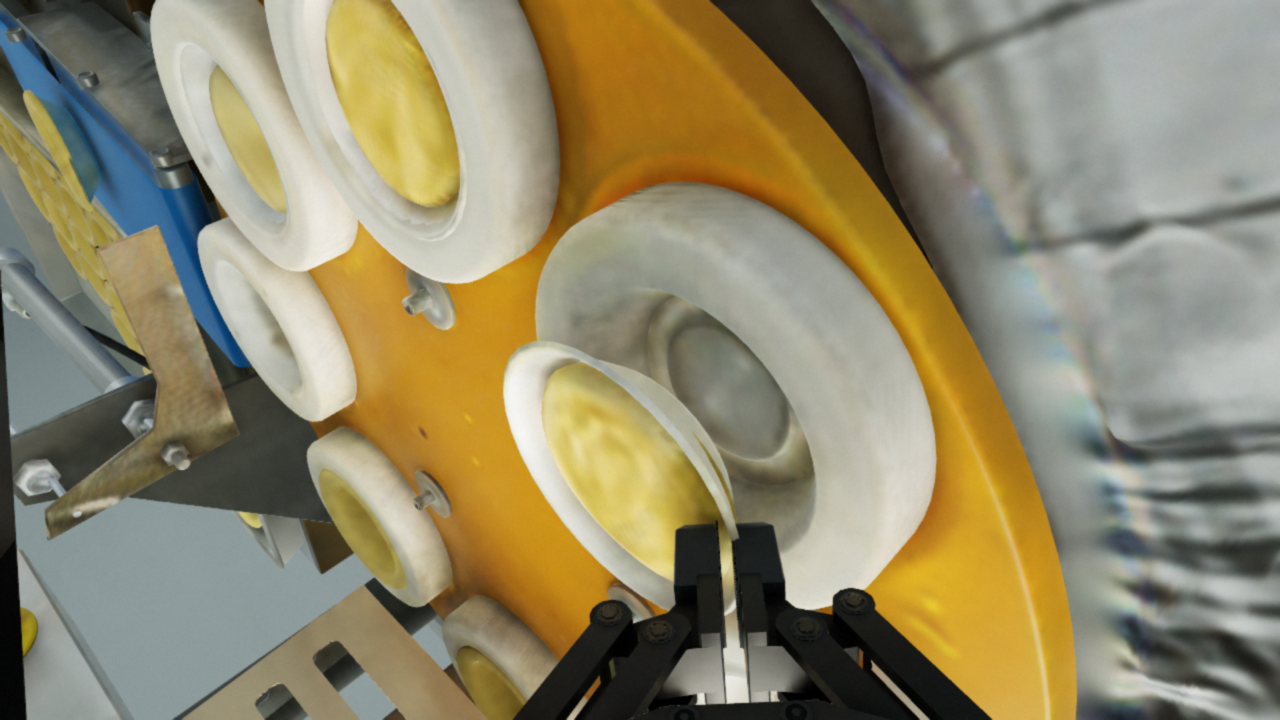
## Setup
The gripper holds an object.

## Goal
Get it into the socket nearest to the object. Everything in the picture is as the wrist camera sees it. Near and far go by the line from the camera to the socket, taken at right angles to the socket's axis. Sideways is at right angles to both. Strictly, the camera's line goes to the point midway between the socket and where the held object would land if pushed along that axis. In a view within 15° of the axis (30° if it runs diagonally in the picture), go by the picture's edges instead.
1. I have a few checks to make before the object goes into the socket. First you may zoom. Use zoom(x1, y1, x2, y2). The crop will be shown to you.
zoom(360, 150, 930, 720)
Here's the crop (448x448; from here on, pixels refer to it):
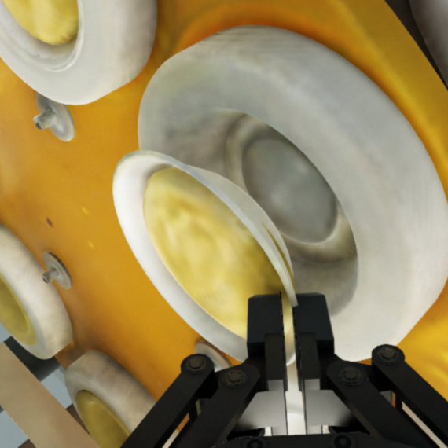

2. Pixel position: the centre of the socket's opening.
(256, 218)

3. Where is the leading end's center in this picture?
(232, 236)

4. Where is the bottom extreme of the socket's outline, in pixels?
(331, 317)

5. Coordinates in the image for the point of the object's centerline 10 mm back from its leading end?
(208, 255)

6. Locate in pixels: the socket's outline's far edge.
(209, 254)

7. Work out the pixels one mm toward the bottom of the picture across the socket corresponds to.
3.5

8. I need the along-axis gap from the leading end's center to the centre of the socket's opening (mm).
4.4

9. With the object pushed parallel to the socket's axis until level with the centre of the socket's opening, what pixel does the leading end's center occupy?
(241, 228)

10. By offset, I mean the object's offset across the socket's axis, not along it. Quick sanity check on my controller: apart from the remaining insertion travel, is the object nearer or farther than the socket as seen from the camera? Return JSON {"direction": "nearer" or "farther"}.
{"direction": "farther"}

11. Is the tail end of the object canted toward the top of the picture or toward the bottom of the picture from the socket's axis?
Down

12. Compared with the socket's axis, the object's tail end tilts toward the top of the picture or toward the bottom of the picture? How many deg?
2 deg down

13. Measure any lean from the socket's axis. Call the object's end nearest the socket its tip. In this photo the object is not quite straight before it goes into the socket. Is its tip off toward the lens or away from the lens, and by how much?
Toward the lens, 3°

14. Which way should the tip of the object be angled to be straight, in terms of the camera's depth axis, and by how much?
Away from the camera, 3°
